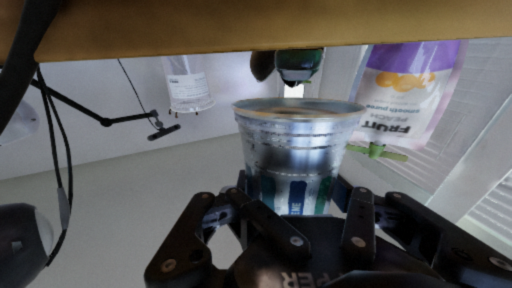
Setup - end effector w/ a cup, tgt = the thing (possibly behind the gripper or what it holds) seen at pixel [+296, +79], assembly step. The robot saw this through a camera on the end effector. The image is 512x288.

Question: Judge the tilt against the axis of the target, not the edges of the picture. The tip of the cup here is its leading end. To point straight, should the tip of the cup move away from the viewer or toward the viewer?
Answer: toward

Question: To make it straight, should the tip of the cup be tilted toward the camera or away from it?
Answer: The tip should be tilted 11° toward the camera.
